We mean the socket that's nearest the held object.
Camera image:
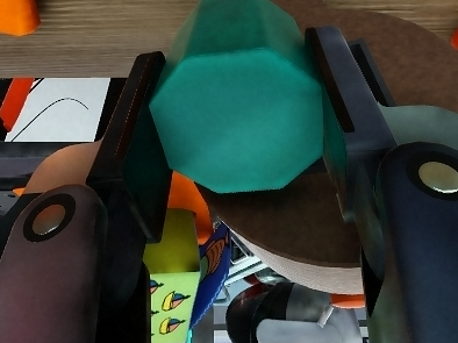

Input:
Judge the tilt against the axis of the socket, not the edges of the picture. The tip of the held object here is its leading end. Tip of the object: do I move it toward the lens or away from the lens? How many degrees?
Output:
Away from the lens, 18°

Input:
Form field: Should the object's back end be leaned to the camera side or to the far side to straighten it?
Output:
The back end should be leaned 18° to the camera side.

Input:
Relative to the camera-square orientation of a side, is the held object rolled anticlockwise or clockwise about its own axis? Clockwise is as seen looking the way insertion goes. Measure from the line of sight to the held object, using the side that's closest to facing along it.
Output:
clockwise

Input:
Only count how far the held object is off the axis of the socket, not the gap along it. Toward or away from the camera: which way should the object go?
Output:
Away from the camera

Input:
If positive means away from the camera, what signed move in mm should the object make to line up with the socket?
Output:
+13.9 mm

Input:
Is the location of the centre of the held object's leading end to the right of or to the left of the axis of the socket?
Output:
left

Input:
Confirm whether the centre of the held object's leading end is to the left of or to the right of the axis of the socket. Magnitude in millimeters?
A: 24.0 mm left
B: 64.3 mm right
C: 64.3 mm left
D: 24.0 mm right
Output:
A

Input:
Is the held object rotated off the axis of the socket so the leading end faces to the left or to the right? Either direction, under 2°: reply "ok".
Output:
left

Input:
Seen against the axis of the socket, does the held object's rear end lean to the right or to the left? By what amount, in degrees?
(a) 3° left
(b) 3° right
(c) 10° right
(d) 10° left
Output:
c
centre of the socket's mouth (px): (316, 102)
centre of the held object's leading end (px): (246, 135)
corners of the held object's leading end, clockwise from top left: (218, 100), (270, 94), (288, 189), (211, 194)

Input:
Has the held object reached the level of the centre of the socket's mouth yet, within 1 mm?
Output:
no
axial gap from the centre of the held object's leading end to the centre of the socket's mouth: 12.8 mm
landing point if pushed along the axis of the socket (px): (255, 155)
